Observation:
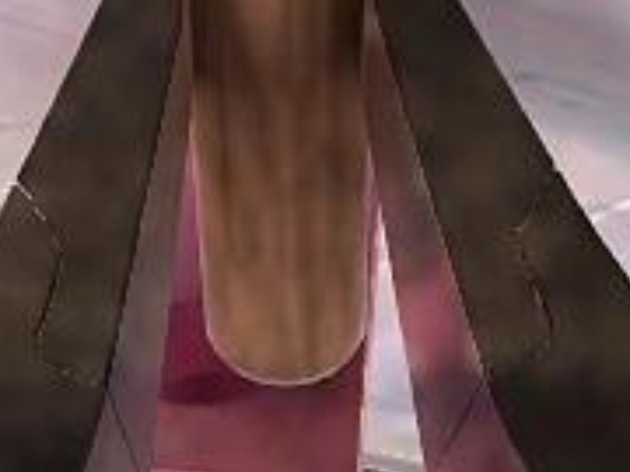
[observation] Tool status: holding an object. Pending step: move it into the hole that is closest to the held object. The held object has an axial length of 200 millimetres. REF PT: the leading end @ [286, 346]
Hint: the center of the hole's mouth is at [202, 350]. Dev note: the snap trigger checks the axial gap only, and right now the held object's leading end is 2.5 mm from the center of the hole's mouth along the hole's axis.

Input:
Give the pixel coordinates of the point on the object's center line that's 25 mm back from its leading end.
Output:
[283, 236]

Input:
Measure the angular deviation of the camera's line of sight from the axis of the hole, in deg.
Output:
29

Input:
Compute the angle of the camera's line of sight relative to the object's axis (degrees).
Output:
32

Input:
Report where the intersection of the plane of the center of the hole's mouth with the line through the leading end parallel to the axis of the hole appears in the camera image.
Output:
[286, 354]

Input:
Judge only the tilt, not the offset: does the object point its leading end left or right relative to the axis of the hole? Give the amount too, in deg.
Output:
1° left

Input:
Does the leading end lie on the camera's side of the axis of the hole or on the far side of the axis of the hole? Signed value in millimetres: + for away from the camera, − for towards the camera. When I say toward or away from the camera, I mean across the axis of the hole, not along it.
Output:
-2.3

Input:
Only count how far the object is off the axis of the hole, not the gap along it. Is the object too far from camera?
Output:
No

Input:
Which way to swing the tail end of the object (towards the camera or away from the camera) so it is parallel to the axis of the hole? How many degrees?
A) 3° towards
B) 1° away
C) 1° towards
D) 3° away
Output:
A
